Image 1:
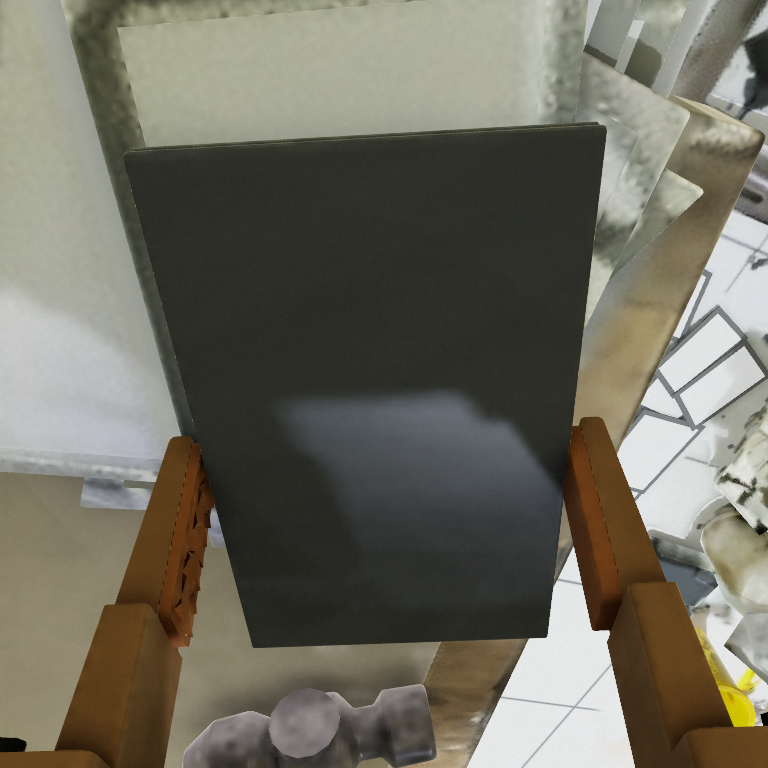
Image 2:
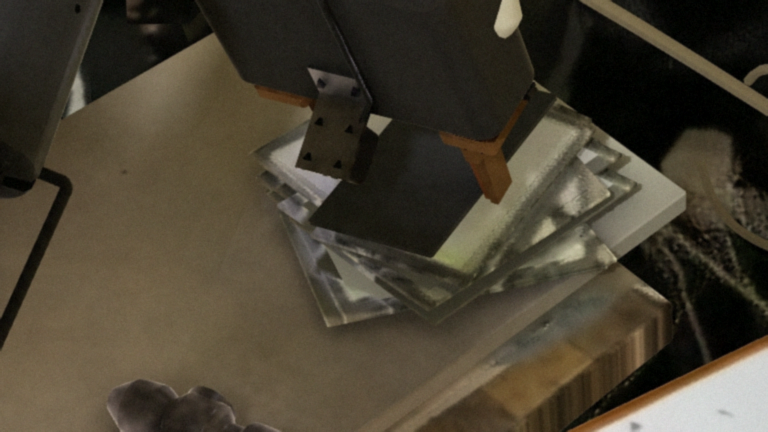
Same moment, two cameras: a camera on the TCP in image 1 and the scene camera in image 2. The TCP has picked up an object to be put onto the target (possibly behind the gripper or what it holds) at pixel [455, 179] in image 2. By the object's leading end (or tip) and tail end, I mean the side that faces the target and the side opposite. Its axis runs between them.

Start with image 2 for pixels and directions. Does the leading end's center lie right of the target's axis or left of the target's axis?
left
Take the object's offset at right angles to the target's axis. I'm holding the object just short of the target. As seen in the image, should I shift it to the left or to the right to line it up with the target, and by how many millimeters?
To the right, 8.6 mm
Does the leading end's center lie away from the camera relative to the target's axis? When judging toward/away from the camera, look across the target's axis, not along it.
no
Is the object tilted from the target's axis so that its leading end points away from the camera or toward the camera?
toward
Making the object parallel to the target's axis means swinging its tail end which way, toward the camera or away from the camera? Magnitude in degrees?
toward, 3 deg
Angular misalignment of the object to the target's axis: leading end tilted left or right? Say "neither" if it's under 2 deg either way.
right
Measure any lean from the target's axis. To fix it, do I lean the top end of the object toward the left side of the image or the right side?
Right side
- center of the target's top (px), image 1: (363, 306)
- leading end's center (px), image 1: (385, 443)
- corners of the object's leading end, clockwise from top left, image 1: (126, 147), (603, 120), (545, 627), (254, 638)
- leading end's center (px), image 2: (434, 161)
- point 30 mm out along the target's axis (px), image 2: (451, 132)
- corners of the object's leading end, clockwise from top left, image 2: (437, 70), (558, 98), (432, 258), (308, 224)
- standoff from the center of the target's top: 24.9 mm
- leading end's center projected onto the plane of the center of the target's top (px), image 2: (438, 199)
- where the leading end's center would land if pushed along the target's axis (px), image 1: (369, 370)
